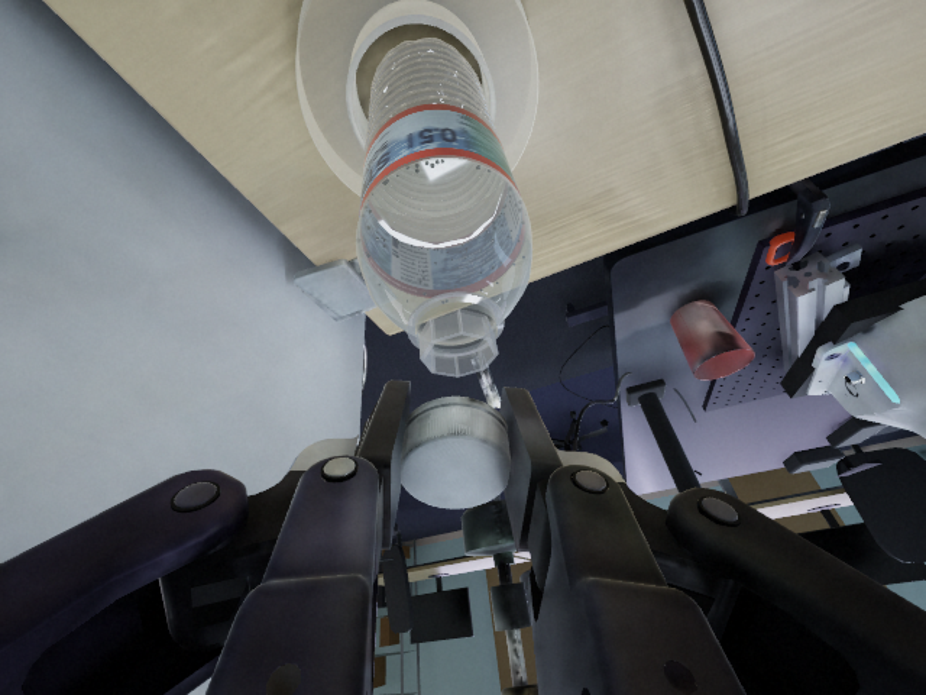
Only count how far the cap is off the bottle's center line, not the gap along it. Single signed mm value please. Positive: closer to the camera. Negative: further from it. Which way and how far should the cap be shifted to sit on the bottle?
2.8

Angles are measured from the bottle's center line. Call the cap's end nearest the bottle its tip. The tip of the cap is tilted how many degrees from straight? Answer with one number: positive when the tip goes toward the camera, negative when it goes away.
-22°

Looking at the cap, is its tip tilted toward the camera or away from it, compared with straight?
away

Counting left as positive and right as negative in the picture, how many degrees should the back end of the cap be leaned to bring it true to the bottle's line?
-4°

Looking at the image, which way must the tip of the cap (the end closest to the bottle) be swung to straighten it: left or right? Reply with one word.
left

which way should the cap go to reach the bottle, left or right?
right

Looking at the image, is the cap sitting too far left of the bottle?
Yes
